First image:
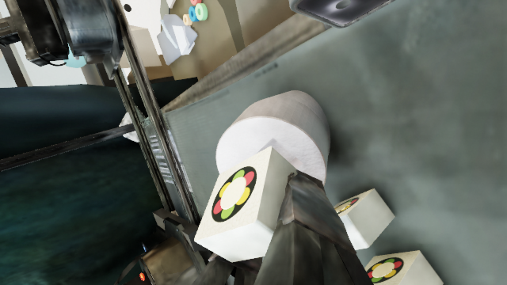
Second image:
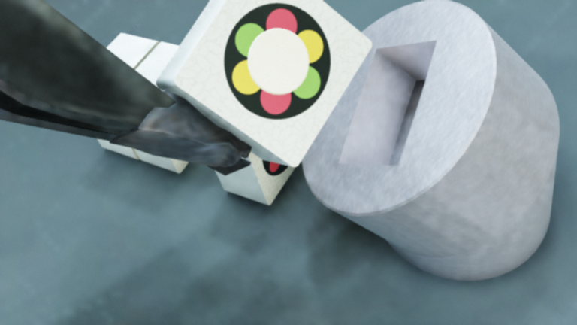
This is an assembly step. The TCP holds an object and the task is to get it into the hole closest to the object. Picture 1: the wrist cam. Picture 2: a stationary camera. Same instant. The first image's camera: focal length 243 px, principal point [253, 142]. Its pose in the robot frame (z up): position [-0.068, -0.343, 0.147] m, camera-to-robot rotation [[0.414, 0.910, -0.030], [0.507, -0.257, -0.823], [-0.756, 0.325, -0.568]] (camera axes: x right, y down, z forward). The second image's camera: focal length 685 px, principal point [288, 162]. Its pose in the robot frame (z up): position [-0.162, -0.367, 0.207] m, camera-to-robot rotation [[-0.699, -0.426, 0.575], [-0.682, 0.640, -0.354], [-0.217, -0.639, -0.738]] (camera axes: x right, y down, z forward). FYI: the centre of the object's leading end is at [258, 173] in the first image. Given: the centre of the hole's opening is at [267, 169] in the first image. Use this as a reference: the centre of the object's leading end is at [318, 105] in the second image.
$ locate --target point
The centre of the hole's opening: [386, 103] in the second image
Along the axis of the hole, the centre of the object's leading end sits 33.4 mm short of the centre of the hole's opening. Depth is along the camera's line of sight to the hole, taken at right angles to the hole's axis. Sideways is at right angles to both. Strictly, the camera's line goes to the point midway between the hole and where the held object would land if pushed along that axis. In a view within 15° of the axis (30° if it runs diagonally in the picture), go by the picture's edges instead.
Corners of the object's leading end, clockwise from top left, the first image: [219, 174], [272, 145], [302, 172], [247, 195]
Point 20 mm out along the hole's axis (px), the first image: [259, 187]
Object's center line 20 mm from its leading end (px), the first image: [250, 207]
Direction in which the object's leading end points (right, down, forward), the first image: [0.20, -0.68, 0.71]
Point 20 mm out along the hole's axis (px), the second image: [345, 72]
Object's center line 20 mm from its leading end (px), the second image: [259, 60]
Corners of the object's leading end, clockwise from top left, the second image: [337, 49], [374, 43], [296, 169], [266, 162]
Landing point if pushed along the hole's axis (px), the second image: [394, 156]
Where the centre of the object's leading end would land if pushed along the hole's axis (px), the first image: [273, 142]

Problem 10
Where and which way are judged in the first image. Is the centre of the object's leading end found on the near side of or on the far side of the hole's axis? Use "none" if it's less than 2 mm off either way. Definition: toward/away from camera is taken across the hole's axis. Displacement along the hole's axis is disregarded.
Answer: Near side

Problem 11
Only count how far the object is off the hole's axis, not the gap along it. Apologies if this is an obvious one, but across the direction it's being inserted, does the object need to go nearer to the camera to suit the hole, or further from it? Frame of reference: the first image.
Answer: further

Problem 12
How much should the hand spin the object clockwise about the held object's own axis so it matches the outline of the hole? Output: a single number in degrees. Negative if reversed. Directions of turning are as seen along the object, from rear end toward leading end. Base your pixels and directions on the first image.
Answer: -11

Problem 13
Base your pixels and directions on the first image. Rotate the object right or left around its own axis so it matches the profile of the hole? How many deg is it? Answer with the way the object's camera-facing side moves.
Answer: Left, 11°

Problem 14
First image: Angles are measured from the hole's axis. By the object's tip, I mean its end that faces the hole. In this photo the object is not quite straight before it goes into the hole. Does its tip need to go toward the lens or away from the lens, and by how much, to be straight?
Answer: Away from the lens, 13°

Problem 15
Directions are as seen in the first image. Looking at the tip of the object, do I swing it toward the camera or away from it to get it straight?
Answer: Away

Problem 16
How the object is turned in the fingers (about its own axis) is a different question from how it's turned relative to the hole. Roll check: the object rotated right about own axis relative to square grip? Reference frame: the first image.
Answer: Yes

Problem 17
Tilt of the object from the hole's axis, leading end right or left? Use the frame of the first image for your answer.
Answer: Left

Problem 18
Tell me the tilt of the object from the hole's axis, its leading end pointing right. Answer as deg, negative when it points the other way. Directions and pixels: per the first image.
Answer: -9

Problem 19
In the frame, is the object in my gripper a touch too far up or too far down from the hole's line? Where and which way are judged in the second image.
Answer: down

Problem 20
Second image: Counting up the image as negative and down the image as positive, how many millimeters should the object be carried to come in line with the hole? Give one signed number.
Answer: -11.8 mm
